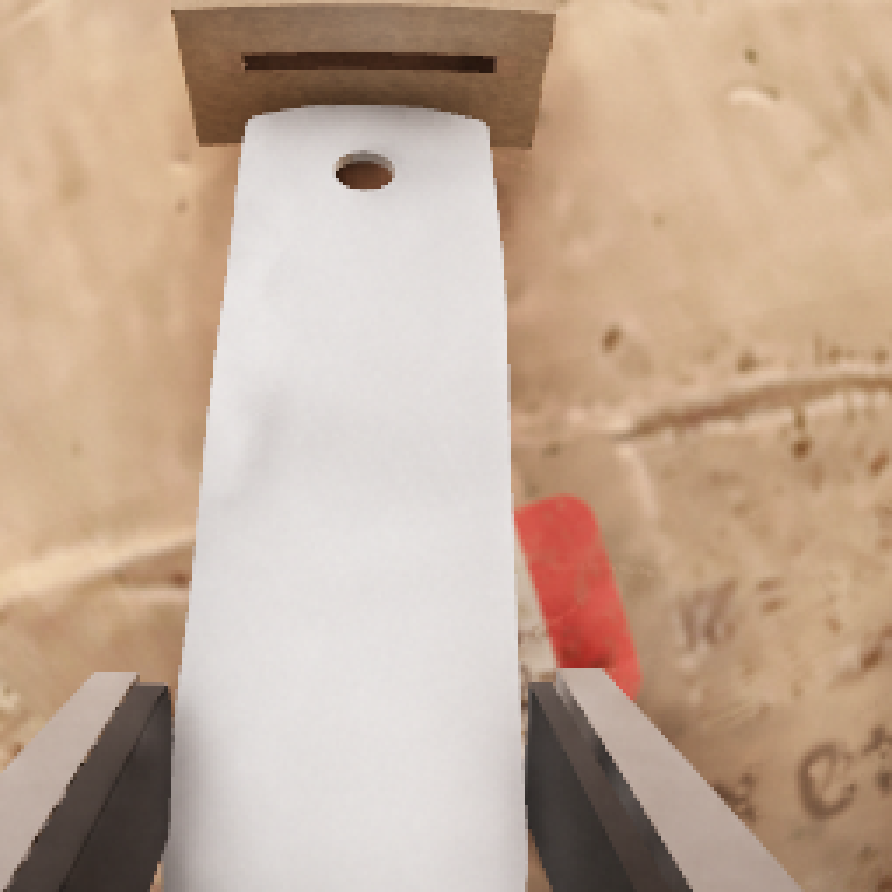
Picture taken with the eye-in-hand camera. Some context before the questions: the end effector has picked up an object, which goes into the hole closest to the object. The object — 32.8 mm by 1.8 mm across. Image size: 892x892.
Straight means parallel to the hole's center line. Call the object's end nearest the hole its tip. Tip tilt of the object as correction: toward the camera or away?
As correction, the tip should be tilted 6° toward the camera.
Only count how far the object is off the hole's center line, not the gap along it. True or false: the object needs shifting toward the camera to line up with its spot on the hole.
True
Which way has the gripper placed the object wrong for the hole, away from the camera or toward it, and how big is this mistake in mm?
Away from the camera, 7 mm.
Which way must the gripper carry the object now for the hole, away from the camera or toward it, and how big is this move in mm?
Toward the camera, 7 mm.
